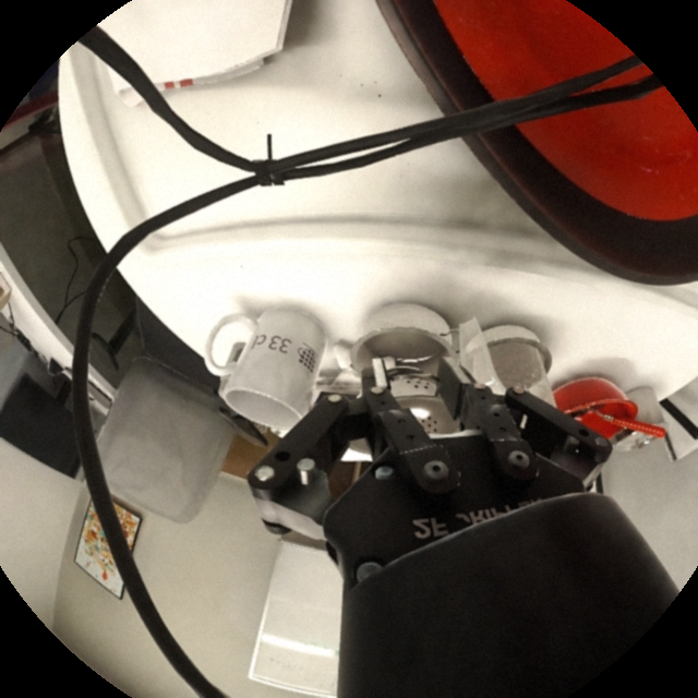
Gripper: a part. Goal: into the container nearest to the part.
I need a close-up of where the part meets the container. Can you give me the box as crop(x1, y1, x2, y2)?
crop(310, 280, 500, 470)
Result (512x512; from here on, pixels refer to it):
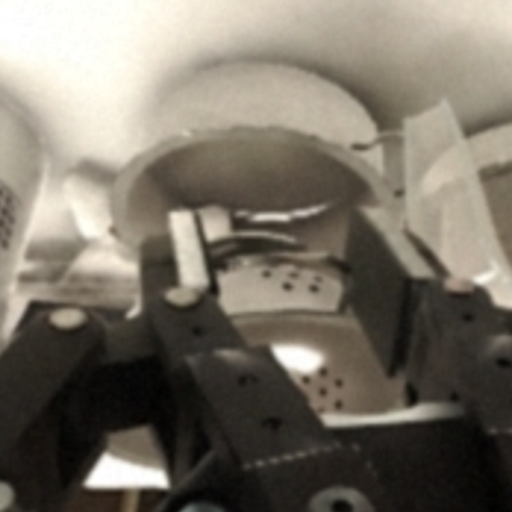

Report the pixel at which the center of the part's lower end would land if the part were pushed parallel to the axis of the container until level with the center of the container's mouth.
[244, 204]

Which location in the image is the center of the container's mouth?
[253, 227]

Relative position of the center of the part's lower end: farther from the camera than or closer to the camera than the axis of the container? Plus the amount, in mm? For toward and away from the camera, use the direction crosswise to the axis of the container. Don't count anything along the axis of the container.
12.4 mm closer

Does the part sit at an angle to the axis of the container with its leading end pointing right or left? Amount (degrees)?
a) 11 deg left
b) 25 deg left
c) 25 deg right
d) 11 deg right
a

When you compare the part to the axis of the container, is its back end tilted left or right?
Right

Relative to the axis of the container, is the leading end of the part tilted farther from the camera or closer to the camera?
Farther

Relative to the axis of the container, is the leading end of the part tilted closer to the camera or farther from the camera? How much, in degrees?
3 deg farther

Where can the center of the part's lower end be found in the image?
[235, 290]

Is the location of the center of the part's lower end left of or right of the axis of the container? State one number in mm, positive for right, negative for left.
-3.8

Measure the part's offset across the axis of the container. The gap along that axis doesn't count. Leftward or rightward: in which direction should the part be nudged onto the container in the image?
Rightward
